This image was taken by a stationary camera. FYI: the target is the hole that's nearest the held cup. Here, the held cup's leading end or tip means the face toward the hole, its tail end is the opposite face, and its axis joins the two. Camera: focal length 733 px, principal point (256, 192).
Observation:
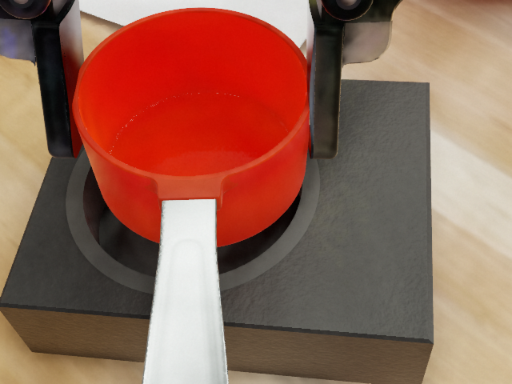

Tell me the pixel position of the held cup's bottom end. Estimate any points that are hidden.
(202, 165)

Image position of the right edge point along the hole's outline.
(299, 159)

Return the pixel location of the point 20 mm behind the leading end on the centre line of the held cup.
(196, 119)

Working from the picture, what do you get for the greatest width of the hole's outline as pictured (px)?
221

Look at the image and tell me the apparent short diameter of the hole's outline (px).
174

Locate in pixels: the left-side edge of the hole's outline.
(83, 206)

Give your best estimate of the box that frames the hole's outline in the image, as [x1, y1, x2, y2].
[82, 102, 301, 279]

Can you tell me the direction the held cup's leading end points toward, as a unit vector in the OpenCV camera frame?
[0.02, 0.60, 0.80]

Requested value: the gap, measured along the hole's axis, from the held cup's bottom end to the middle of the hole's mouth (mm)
5

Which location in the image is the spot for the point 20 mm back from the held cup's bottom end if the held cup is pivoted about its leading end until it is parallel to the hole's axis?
(193, 119)

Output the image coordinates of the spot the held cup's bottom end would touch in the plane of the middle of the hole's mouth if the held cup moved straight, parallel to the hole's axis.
(204, 176)

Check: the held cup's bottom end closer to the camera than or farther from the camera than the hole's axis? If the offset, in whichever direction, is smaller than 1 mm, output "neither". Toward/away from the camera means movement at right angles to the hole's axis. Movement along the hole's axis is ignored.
farther

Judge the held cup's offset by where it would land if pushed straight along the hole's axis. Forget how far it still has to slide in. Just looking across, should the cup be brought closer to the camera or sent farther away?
closer

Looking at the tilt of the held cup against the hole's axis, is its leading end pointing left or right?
left

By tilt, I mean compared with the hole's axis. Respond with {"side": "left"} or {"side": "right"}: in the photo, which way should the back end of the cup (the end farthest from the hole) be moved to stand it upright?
{"side": "left"}
